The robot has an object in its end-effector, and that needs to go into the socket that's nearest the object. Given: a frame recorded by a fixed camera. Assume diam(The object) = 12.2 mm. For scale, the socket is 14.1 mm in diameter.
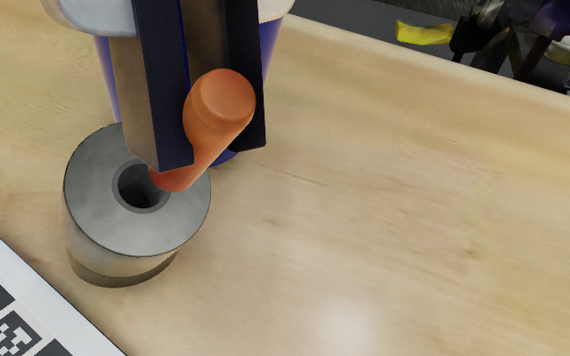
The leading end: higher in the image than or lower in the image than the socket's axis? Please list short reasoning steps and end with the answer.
Leading end at [171, 170], socket at [142, 185]
Gap along the axis ≈ 25.7 mm
Pushed straight in, it lands at [151, 199]
Its miss has a component of 11.8 px down in the image
Scale that way ≈ 3.18 px/mm
Offset = 11.8 / 3.18 = 3.7 mm
Answer: lower
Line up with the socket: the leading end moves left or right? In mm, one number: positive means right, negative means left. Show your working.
Leading end at [171, 170], socket at [142, 185]
Gap along the axis ≈ 25.7 mm
Pushed straight in, it lands at [151, 199]
Its miss has a component of 10.9 px right
Scale that way ≈ 3.44 px/mm
Offset = 10.9 / 3.44 = 3.2 mm
Answer: -3.2
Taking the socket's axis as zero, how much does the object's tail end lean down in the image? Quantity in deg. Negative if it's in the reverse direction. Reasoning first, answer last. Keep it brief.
Leading end at [171, 170]
30 mm back along its center line: [207, 121]
If it were straight, that would be at [206, 119]
The difference has a component of 2.0 px down in the image
At about 4.46 px/mm, that's 2.0 / 4.46 = 0.4 mm
Its tail end leans asin(0.4 / 30) = 1° that way, so its leading end points up in the image
Answer: 1
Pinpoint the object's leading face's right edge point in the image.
[195, 173]
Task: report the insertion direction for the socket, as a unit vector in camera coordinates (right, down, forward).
[-0.43, 0.32, 0.84]
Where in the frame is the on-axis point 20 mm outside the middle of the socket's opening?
[156, 162]
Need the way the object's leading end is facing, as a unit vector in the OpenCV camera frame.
[-0.44, 0.31, 0.84]
